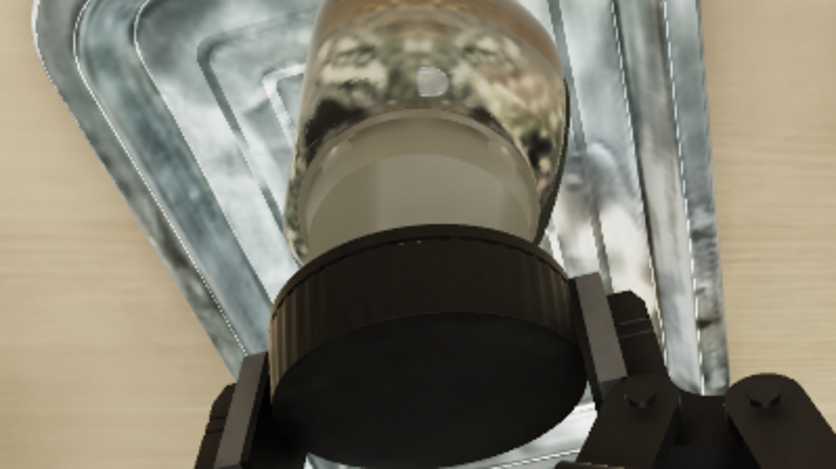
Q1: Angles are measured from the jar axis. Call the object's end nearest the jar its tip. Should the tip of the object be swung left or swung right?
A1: It should be swung right.
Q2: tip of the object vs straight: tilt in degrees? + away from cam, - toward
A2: -14.0°
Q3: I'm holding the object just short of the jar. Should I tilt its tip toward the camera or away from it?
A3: Away from the camera.
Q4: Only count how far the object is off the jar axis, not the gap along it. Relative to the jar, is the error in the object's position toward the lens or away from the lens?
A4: Toward the lens
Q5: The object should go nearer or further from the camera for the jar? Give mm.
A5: Further, 12.4 mm.
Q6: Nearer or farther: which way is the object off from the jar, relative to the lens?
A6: Nearer
